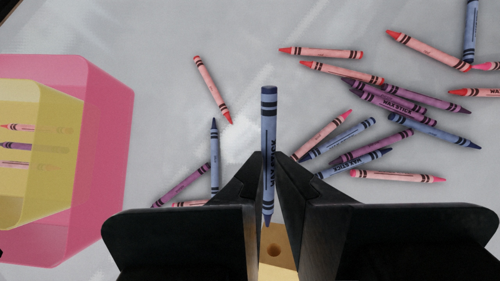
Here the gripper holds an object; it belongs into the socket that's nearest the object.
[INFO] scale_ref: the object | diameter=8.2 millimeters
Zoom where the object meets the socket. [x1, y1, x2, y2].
[220, 181, 320, 281]
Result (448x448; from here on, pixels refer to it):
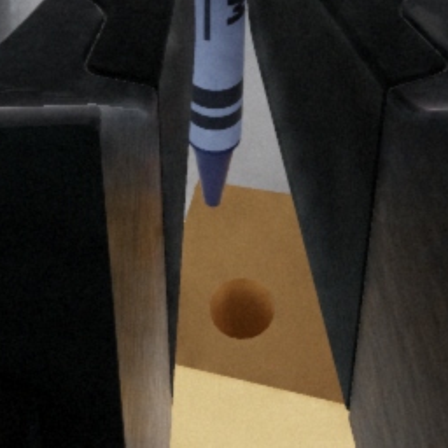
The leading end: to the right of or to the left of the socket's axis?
left
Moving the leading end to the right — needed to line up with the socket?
yes
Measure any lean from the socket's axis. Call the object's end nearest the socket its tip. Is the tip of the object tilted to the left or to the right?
The tip is tilted to the left.
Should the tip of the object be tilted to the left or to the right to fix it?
The tip should be tilted to the right.
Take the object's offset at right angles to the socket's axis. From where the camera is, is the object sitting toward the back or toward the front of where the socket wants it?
back
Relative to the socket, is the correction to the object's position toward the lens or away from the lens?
Toward the lens
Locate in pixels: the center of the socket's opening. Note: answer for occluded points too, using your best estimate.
(242, 307)
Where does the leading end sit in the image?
(212, 202)
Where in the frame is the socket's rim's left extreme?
(209, 312)
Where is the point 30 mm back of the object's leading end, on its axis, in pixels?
(214, 43)
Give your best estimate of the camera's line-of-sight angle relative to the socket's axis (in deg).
36°
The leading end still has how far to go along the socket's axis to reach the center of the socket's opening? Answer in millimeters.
19.0 mm
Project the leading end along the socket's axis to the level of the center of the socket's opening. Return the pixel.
(226, 286)
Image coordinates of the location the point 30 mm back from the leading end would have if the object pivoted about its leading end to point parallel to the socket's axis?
(186, 47)
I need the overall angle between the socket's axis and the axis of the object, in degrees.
7°
